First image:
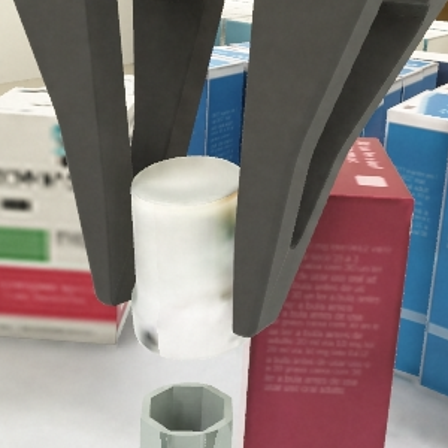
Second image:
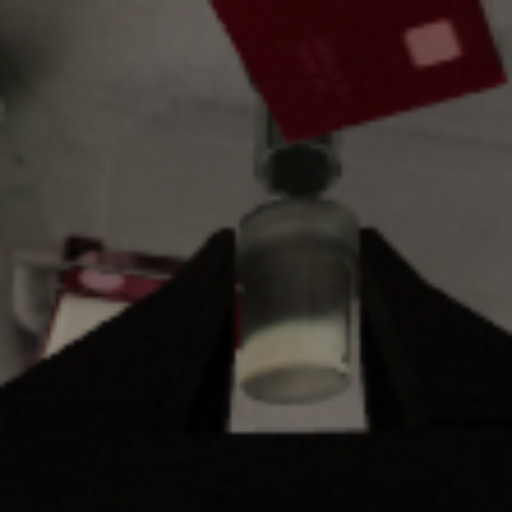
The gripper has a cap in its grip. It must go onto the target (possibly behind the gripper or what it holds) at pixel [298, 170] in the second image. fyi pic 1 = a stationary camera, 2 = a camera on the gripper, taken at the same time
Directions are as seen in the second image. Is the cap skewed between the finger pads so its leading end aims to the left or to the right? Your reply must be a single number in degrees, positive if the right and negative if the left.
+1
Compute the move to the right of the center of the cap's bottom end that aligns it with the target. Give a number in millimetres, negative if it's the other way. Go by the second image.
0
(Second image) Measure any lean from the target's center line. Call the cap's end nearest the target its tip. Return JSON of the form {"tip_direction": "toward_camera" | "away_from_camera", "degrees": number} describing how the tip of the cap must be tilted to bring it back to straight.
{"tip_direction": "away_from_camera", "degrees": 11}
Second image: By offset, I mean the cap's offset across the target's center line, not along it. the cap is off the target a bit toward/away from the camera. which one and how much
toward, 3 mm
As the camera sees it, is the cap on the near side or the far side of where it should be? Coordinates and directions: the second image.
the near side
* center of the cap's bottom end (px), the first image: [197, 323]
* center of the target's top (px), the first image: [187, 407]
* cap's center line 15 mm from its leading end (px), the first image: [193, 253]
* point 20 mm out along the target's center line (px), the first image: [192, 307]
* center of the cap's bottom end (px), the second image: [298, 224]
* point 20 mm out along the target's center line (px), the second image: [298, 254]
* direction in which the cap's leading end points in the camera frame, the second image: [-0.01, -0.79, 0.61]
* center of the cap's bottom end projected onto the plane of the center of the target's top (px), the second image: [298, 160]
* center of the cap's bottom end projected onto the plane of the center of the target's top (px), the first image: [194, 399]
